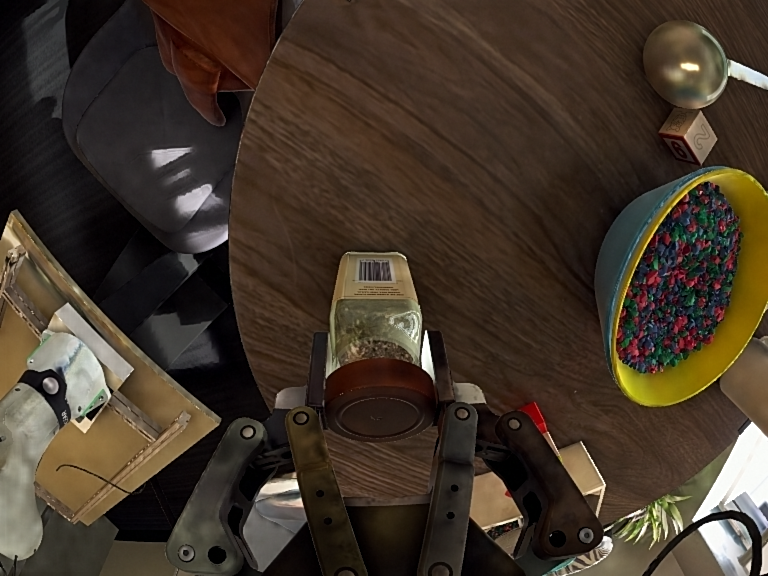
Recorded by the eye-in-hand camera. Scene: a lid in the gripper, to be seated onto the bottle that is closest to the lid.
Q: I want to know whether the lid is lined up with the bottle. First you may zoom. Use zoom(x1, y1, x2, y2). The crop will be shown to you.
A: zoom(310, 270, 480, 440)
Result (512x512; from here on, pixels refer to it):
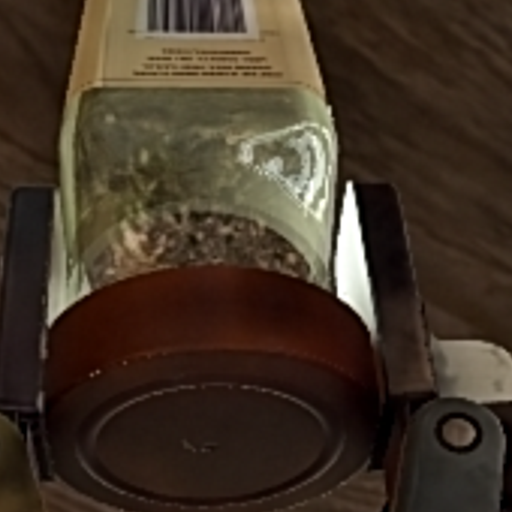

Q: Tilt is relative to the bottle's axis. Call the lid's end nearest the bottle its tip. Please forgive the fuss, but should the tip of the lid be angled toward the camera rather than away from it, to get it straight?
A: No

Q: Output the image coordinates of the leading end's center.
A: (206, 368)

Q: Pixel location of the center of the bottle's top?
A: (200, 314)

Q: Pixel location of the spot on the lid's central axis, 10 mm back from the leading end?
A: (210, 432)

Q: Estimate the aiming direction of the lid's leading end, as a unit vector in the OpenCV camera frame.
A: [-0.05, -0.65, 0.76]

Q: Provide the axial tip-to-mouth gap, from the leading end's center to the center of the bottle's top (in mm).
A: 12.1 mm

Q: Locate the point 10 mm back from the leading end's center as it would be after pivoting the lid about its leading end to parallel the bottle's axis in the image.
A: (208, 418)

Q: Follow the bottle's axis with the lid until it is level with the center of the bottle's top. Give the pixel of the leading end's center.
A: (204, 315)
